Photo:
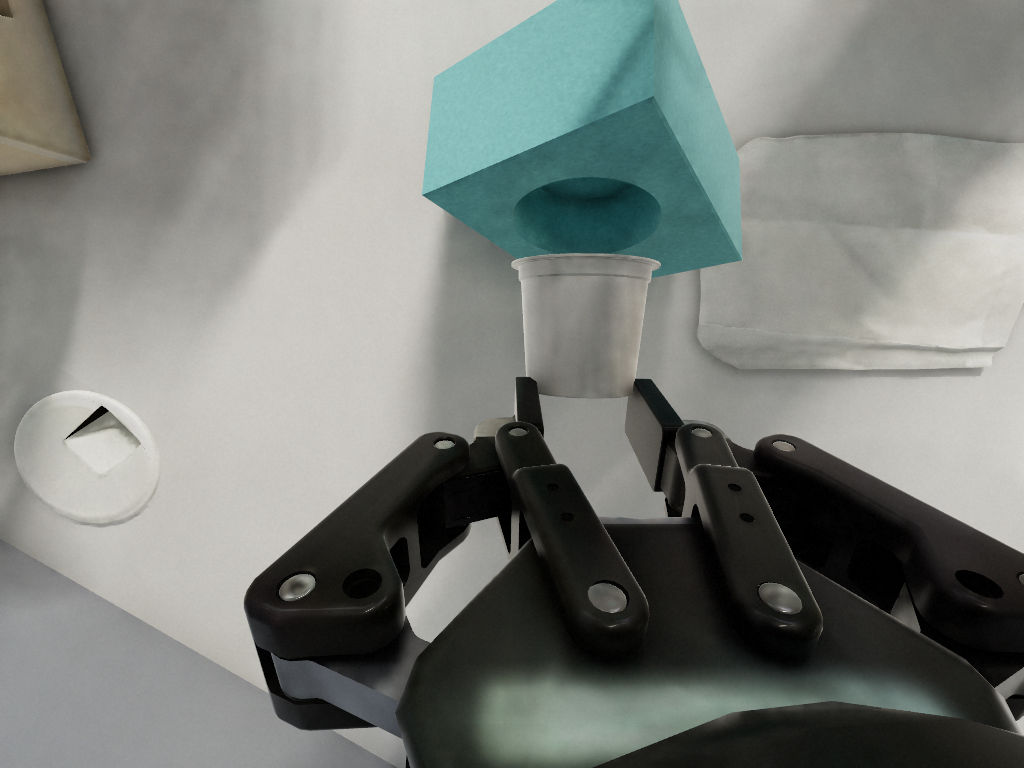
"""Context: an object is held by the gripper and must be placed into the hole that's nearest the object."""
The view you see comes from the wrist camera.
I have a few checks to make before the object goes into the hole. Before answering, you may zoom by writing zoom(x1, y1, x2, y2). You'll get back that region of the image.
zoom(430, 120, 860, 550)
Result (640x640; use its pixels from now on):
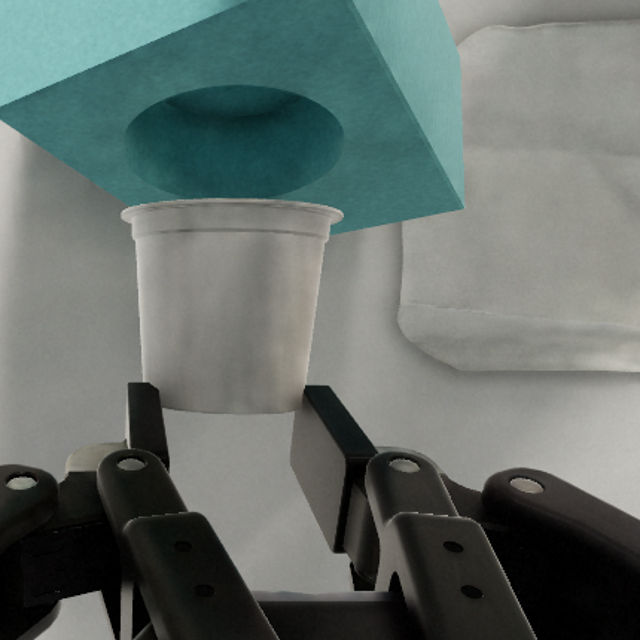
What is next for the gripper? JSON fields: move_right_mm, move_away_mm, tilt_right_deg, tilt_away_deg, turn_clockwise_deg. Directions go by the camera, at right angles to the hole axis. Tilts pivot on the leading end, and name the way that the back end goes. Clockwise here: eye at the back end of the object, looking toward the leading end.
{"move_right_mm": -0.3, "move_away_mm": 6.8, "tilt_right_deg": 0, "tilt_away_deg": -17, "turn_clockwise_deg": 0}
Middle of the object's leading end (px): (229, 215)
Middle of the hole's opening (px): (230, 152)
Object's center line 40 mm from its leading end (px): (222, 387)
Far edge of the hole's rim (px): (228, 201)
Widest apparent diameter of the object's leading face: 221 px
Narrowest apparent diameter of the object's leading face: 31 px
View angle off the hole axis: 60°
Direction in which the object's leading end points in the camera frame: [0.02, -0.99, -0.11]
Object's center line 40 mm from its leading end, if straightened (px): (223, 384)
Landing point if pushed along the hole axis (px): (232, 137)
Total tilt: 17°
